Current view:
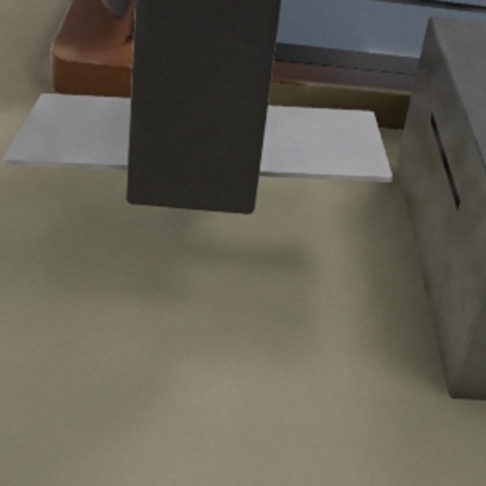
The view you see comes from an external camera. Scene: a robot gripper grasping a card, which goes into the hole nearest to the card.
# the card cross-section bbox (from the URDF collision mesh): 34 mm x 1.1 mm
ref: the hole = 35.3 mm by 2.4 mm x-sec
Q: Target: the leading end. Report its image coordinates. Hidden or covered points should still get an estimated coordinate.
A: [382, 144]
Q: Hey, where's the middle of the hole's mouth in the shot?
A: [444, 157]
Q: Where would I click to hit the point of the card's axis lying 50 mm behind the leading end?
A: [144, 132]
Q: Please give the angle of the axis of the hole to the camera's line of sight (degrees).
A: 75 degrees
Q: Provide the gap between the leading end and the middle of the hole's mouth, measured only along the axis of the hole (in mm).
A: 14 mm
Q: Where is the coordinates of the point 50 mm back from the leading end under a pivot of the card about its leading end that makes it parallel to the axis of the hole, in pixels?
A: [144, 122]
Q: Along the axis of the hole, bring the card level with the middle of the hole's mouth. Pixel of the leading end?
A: [445, 149]
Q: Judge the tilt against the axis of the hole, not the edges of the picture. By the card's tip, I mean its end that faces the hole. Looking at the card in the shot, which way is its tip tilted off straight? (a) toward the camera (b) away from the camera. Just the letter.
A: a
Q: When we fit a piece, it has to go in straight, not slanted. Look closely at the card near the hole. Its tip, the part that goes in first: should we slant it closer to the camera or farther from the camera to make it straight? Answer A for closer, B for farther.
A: B
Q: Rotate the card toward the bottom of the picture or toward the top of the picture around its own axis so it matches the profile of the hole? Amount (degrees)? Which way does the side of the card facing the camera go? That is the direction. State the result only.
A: Down, 8 degrees
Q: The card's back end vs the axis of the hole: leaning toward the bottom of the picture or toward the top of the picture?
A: Down
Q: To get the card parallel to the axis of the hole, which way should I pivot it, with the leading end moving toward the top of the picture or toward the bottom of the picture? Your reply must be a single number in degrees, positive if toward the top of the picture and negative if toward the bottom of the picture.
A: -2
